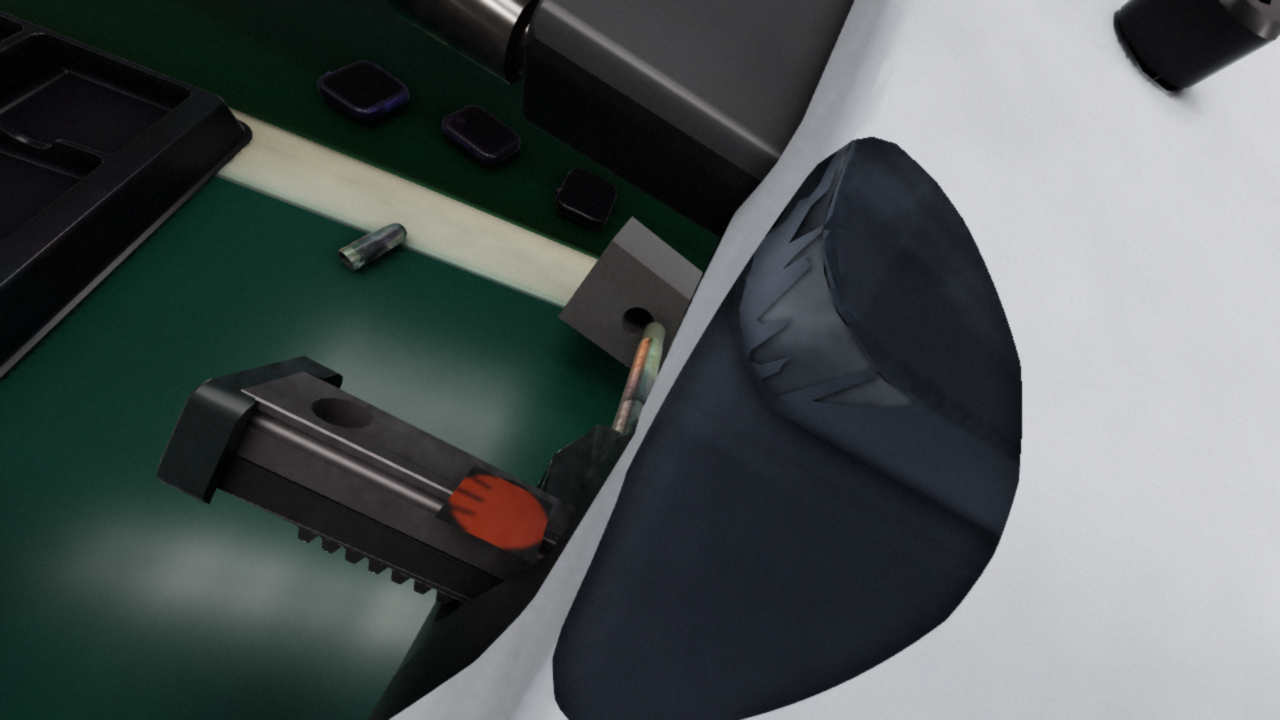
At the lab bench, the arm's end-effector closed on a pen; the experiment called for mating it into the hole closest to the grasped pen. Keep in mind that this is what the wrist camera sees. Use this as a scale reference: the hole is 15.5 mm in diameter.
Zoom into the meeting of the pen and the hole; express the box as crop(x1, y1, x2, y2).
crop(610, 250, 730, 370)
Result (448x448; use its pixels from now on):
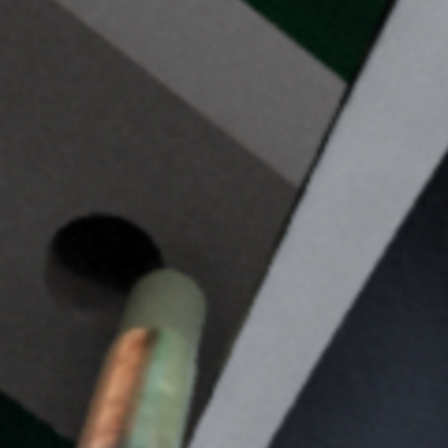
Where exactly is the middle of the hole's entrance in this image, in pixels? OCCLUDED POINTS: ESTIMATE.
(103, 272)
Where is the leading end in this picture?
(168, 300)
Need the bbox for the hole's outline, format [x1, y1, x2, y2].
[42, 214, 164, 327]
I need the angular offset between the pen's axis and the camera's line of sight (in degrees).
26 degrees
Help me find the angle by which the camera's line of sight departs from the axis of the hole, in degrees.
25 degrees
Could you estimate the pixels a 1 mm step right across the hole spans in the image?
7.9
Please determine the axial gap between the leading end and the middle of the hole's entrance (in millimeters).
3.6 mm
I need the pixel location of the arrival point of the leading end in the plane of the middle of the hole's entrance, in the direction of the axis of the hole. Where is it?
(171, 289)
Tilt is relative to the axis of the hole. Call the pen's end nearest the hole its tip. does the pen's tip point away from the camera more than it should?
no
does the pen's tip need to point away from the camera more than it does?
yes
